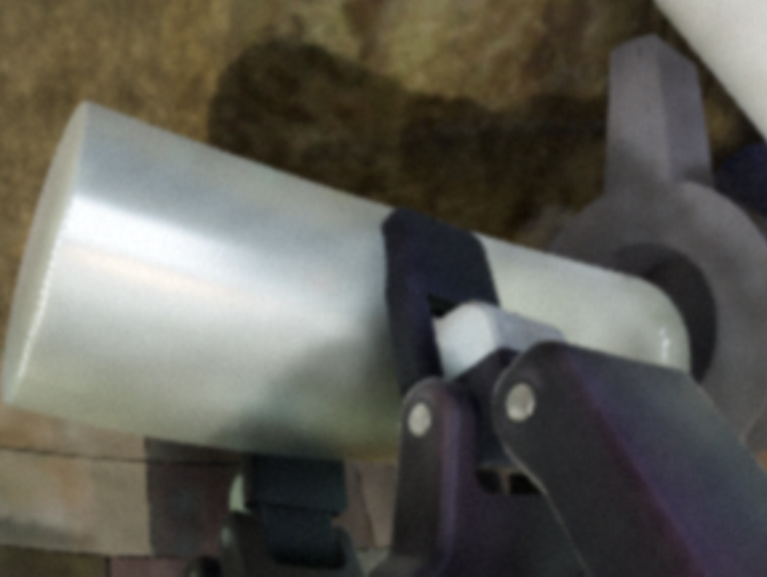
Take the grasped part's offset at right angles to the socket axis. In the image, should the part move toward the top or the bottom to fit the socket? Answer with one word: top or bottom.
top

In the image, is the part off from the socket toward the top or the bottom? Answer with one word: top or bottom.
bottom

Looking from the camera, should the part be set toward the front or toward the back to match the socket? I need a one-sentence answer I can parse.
It should be set toward the front.

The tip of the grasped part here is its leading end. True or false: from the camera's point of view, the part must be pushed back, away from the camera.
False
